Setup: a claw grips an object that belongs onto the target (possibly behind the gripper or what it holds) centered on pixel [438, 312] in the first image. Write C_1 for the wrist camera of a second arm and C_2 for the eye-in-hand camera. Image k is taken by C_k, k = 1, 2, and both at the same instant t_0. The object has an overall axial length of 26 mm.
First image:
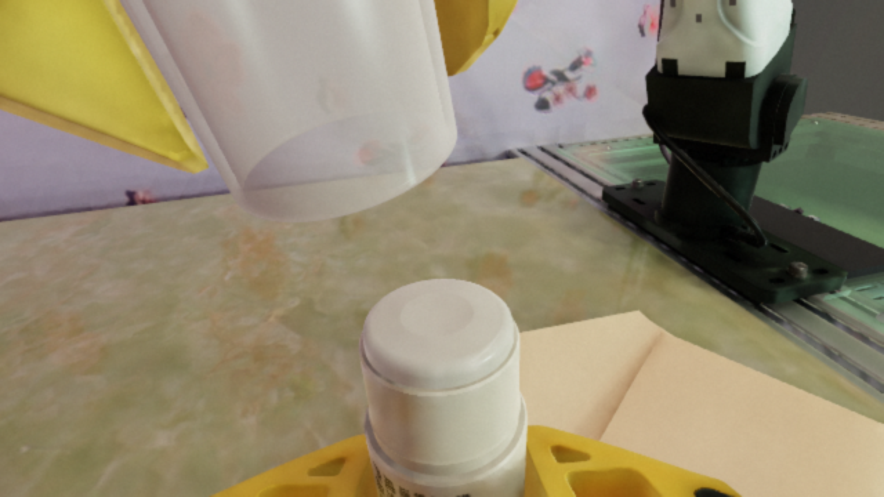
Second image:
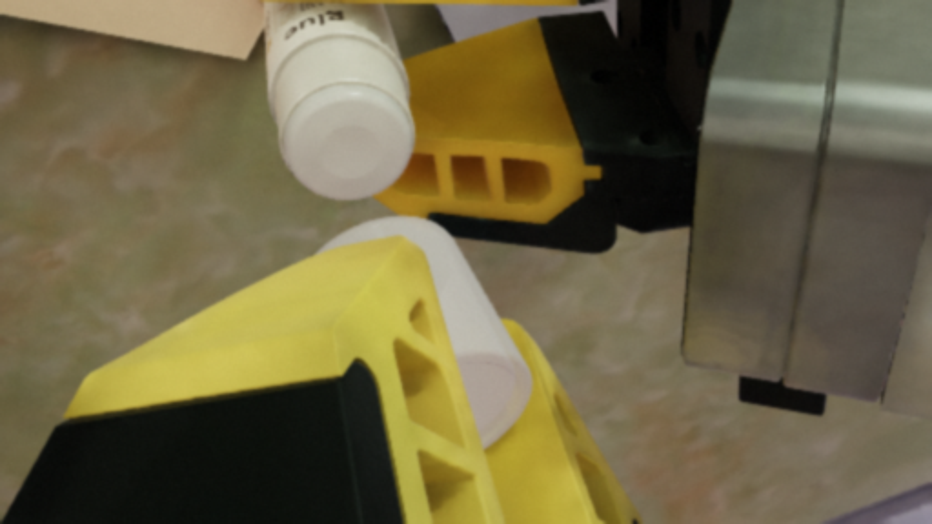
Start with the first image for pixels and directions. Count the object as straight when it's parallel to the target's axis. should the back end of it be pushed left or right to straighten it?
right

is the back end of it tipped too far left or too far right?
left

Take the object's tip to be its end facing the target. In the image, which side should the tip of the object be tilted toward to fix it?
Left

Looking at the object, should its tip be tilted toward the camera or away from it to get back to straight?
toward

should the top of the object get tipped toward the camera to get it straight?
no

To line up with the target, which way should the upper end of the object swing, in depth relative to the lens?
Away from the lens

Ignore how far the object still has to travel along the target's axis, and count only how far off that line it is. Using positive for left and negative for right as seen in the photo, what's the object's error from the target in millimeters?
+9.1 mm

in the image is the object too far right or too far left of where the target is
too far left

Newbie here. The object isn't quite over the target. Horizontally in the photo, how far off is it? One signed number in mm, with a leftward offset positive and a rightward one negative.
+9.1 mm
